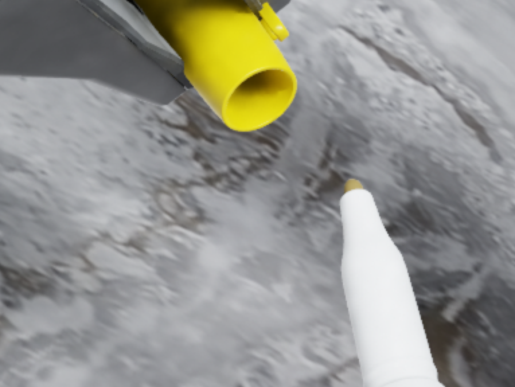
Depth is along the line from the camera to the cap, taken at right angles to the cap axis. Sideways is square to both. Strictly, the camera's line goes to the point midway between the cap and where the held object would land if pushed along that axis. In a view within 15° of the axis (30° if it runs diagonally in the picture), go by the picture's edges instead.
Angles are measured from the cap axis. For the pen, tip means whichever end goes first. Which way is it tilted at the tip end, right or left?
right
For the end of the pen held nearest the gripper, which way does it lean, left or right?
left
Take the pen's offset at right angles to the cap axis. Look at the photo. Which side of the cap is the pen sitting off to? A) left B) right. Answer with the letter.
B
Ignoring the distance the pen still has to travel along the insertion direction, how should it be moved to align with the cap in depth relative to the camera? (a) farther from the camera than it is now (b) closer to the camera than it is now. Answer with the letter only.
b
